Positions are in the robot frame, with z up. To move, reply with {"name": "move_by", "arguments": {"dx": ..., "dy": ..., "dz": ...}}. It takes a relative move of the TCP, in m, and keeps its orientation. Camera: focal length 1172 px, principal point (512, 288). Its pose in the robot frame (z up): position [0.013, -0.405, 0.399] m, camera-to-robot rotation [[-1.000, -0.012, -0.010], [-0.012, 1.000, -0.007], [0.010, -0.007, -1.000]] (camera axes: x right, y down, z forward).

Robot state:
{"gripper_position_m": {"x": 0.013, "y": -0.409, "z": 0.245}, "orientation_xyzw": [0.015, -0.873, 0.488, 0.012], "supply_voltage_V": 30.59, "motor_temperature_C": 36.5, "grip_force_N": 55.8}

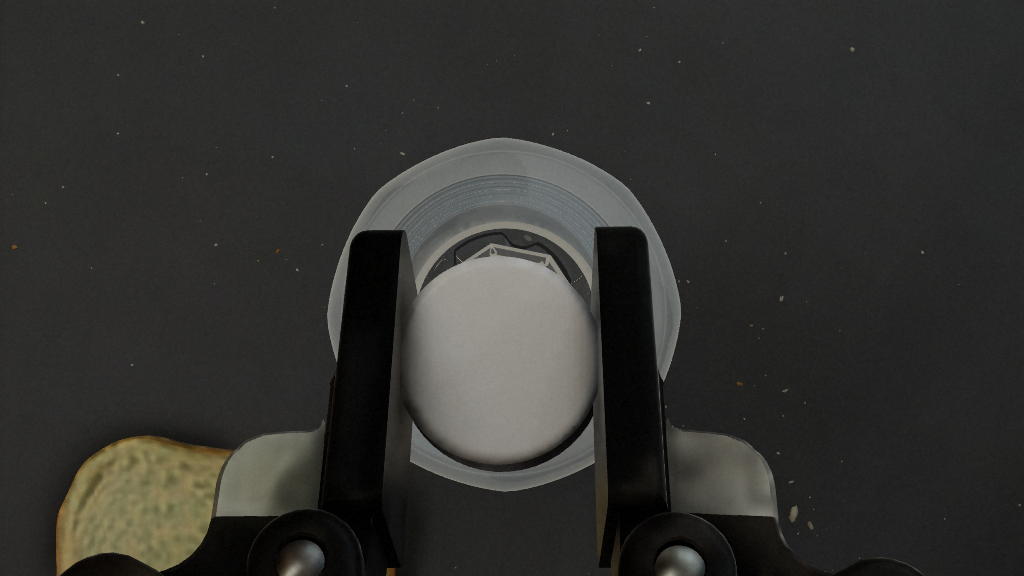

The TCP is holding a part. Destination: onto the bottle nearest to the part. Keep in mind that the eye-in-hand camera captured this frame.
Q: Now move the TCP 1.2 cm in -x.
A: {"name": "move_by", "arguments": {"dx": -0.012, "dy": 0.000, "dz": 0.000}}

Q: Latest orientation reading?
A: [0.015, -0.873, 0.488, 0.012]
